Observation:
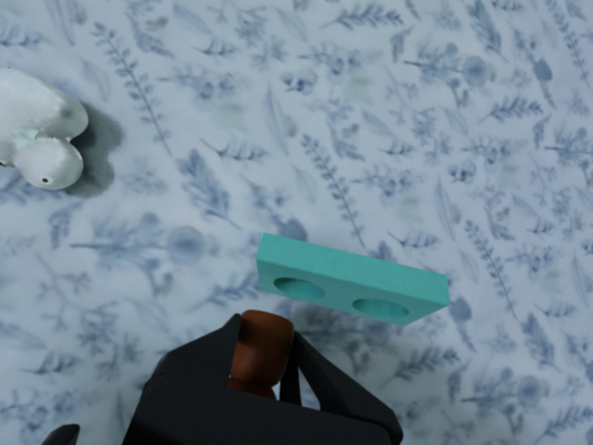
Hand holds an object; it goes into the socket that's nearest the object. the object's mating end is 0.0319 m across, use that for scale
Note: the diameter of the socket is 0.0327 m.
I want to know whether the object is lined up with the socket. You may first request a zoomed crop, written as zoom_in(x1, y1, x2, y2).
zoom_in(190, 180, 400, 390)
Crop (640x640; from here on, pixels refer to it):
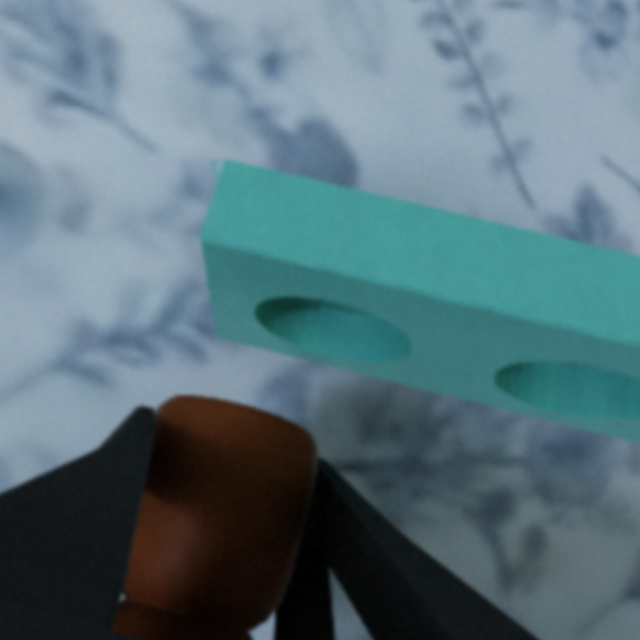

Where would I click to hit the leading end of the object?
(240, 420)

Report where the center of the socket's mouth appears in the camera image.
(332, 331)

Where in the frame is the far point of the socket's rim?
(324, 354)

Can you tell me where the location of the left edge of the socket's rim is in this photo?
(254, 310)

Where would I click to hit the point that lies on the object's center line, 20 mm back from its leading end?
(208, 537)

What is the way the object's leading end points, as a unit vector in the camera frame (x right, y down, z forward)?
[0.22, -0.82, 0.53]

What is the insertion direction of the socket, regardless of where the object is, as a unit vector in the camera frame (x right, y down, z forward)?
[0.22, -0.82, 0.53]

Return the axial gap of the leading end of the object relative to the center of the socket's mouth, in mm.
21.2

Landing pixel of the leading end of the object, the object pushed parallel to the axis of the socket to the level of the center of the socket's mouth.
(270, 314)

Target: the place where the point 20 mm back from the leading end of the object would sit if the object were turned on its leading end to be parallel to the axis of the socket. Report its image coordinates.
(208, 537)
